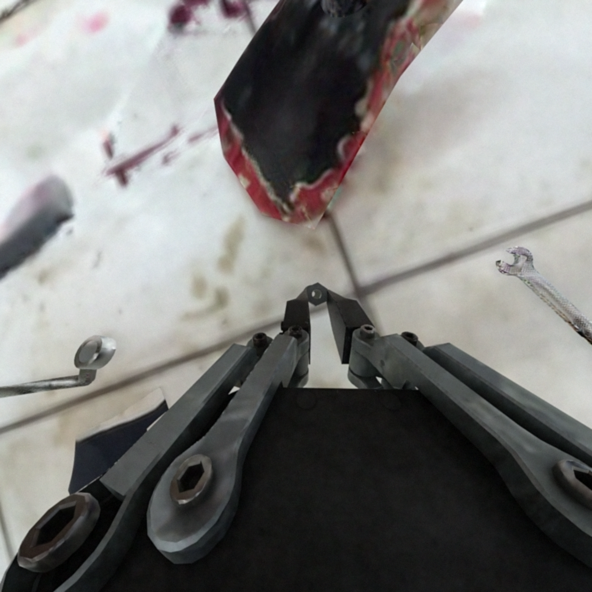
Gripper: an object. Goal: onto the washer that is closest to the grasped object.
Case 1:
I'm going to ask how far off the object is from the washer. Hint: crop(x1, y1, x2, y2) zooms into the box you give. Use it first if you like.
crop(270, 270, 370, 370)
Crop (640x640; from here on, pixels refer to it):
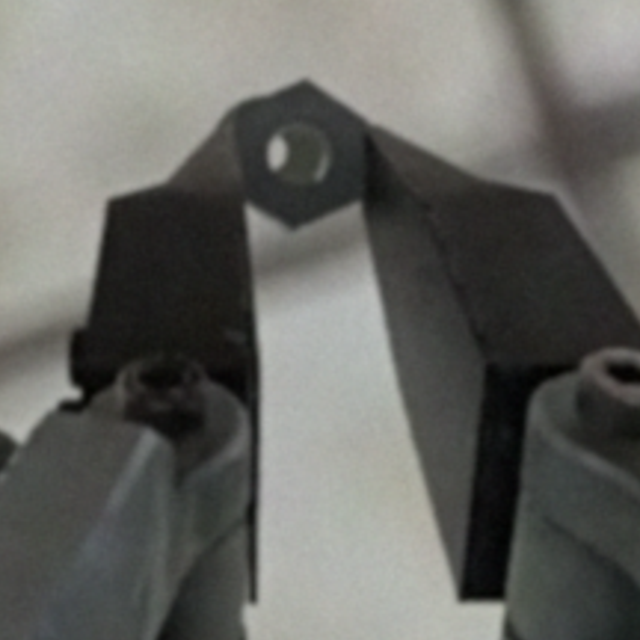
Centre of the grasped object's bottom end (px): [294, 161]
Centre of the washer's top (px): [266, 151]
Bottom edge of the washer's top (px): [266, 208]
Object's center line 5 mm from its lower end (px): [298, 156]
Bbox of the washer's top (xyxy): [209, 94, 323, 208]
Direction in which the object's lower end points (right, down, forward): [0.03, 0.12, 0.99]
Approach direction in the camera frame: [0.10, 0.02, 0.99]
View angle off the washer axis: 2°
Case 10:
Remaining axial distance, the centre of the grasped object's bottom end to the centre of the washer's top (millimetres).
Unclear from nearly end-on: roughly 13 to 30 mm. A side view would settle it.
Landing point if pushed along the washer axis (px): [291, 166]
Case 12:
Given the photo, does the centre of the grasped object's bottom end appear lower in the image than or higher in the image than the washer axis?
Lower
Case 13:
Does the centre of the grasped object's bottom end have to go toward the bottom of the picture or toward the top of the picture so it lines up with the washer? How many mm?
Up, 2.1 mm
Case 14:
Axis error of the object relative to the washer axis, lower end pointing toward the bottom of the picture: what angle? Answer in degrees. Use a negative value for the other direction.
5
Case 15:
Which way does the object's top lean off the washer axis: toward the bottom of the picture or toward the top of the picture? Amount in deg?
Up, 5°
